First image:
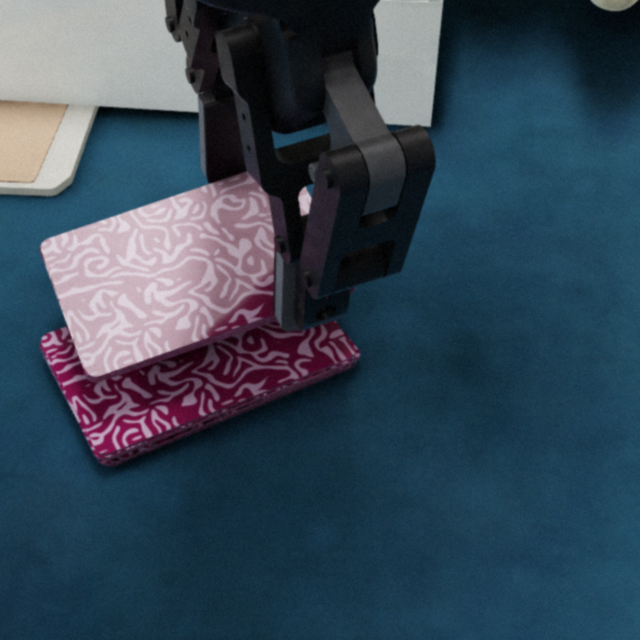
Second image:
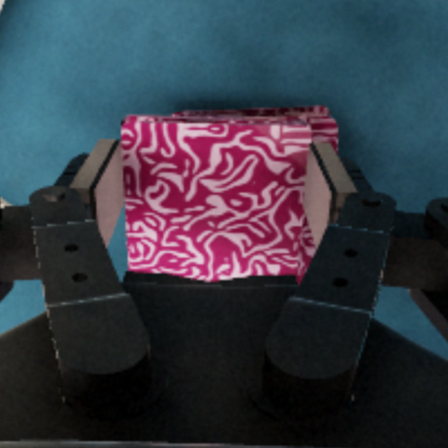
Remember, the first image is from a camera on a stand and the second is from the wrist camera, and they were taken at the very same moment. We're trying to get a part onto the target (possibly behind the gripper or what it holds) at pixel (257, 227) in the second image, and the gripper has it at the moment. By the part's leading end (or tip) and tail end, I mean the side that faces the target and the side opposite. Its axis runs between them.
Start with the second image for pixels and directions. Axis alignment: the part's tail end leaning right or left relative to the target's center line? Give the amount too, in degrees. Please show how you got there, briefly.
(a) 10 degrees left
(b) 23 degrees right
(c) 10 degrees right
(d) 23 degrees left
Leading end at x=211, y=234
10 mm back along its center line: x=210, y=252
If it were straight, that would be at x=205, y=250
The difference has a component of 5.5 px right
At about 3.14 px/mm, that's 5.5 / 3.14 = 1.8 mm
Its tail end leans asin(1.8 / 10) = 10° that way, so its leading end points left
Answer: c

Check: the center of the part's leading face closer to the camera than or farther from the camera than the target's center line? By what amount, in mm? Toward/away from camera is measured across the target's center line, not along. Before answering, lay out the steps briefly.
The second image: leading end at x=211, y=234, target at x=257, y=227
The first image: leading end at x=195, y=269, target at x=194, y=345
Let g be the gap along the axis, d the offset away from the second image's camera, and s the offset to the right in the second image
s ≈ -14.7 mm
In the second image it looks 5.4 mm out along the axis: 0.53 g + 0.85 d + 0.06 s = 5.4
In the first image it looks 23.7 mm out along the axis: 0.7 g - 0.03 d - 0.71 s = 23.7
Solving: g = 18.8 mm, d = -4.3 mm
Answer: 4.3 mm closer

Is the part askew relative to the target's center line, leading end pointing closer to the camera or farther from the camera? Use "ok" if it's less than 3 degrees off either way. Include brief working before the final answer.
Leading end at x=211, y=234
10 mm back along its center line: x=210, y=252
If it were straight, that would be at x=205, y=250
The difference has a component of 0.6 px farther from the camera
At about 2.48 px/mm, that's 0.6 / 2.48 = 0.2 mm
Its tail end leans asin(0.2 / 10) = 1° that way, so its leading end points closer to the camera
Answer: ok

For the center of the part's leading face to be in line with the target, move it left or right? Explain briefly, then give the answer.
Leading end at x=211, y=234, target at x=257, y=227
Gap along the axis ≈ 18.6 mm
Pushed straight on, it lands at x=220, y=208
Its miss has a component of 39.9 px left
Scale that way ≈ 2.71 px/mm
Offset = 39.9 / 2.71 = 14.7 mm
Answer: right

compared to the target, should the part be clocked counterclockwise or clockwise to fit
counterclockwise
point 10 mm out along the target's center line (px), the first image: x=191, y=323
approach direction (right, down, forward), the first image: [0.11, 0.74, 0.67]
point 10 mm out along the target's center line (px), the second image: x=254, y=242
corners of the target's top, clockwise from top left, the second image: x=171, y=116, x=338, y=115, x=329, y=316, x=189, y=310
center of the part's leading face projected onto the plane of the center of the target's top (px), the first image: x=200, y=311
